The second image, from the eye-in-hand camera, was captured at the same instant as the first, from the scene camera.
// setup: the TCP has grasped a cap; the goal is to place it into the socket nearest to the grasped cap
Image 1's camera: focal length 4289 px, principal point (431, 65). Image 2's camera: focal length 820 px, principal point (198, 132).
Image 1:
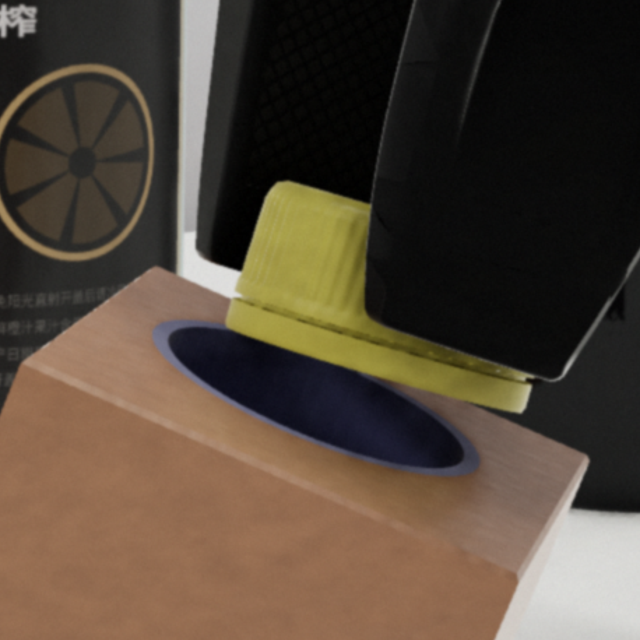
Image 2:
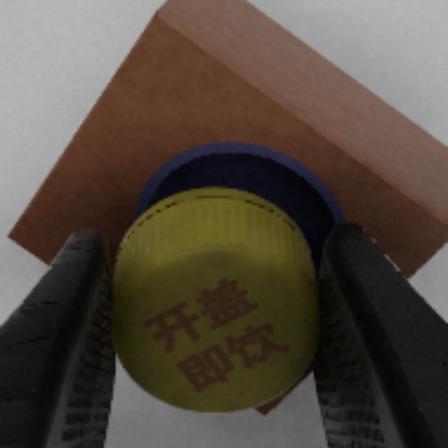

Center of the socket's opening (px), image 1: (316, 396)
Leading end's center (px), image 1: (373, 369)
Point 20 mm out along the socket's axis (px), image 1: (392, 213)
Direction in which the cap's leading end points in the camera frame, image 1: [-0.28, 0.96, -0.03]
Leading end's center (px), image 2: (214, 273)
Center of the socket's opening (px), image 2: (239, 242)
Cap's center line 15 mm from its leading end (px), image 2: (215, 334)
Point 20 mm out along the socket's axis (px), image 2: (213, 317)
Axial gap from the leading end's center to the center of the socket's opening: 5 mm
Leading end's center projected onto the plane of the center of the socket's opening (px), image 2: (220, 256)
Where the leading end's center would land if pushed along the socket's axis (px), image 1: (354, 415)

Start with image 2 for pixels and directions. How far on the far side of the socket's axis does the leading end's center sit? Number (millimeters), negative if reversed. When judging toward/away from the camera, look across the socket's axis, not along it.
4

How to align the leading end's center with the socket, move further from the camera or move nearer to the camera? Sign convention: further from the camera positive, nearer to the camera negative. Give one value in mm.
-4

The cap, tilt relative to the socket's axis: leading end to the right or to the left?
Left

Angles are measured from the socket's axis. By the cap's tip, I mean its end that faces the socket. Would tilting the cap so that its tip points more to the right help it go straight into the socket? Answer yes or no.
yes

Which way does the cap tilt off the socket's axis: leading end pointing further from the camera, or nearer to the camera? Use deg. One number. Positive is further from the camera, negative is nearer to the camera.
4
